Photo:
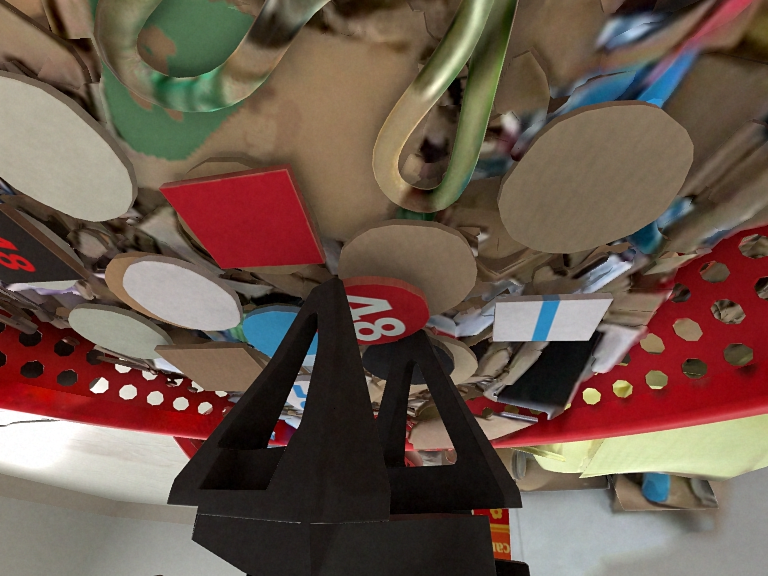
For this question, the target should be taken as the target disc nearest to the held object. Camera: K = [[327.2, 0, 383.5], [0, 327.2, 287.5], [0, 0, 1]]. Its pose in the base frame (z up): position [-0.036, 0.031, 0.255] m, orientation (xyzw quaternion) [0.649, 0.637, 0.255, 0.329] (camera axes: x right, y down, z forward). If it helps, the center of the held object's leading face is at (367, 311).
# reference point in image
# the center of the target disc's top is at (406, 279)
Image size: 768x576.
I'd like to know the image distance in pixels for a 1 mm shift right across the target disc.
2.3
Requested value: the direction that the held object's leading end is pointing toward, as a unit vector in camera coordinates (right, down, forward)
[-0.02, -0.83, 0.56]
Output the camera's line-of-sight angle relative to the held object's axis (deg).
60°
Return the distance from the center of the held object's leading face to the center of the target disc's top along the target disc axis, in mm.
7.9 mm
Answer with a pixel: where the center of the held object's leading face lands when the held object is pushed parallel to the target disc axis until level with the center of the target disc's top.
(369, 297)
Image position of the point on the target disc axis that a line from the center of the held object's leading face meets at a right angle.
(405, 293)
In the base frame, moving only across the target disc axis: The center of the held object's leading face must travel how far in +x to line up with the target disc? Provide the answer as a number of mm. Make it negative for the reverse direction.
-13.5
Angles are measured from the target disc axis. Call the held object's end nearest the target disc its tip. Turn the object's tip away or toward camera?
away
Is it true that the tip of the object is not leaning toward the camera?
No
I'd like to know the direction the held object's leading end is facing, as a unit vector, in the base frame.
[-0.12, -0.10, -0.99]
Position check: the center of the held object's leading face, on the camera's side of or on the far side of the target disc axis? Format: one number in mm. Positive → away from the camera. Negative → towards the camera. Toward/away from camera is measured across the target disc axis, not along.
15.6
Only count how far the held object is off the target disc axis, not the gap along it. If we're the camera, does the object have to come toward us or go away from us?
toward us
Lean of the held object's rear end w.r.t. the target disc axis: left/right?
Right
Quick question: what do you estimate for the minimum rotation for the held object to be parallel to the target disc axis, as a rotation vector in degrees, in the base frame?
[6, -7, 0]
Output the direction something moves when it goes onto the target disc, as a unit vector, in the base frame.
[0.00, 0.00, -1.00]
